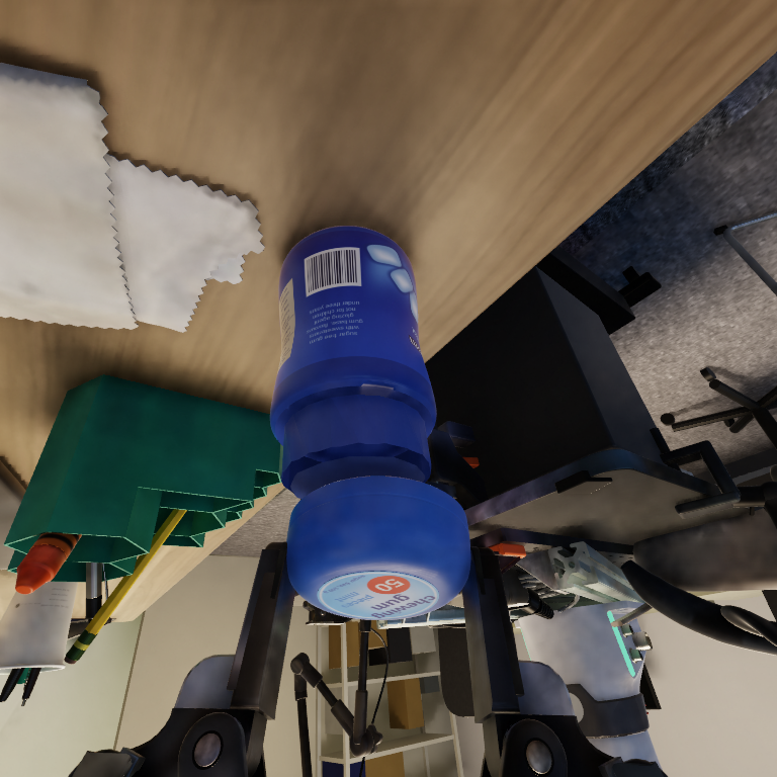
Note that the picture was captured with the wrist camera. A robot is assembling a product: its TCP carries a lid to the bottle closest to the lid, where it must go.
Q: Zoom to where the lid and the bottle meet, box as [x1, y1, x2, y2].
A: [190, 360, 520, 690]
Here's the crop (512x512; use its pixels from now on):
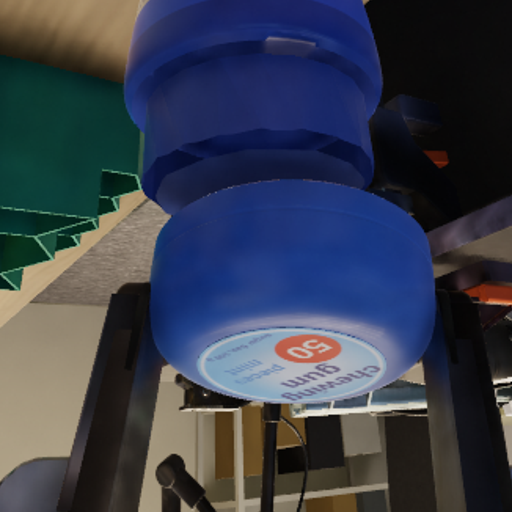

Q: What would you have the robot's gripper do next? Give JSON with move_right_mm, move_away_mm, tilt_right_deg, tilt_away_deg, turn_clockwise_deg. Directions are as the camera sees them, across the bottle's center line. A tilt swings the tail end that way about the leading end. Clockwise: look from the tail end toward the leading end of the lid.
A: {"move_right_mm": -5.6, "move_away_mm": -3.0, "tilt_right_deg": 4, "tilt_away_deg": 12, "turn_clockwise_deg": 0}
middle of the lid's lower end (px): (293, 255)
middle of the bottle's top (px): (261, 194)
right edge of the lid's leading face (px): (429, 253)
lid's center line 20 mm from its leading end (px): (293, 361)
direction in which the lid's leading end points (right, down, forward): [-0.01, -0.69, 0.72]
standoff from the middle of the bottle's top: 12 mm
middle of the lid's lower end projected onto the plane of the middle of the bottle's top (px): (288, 197)
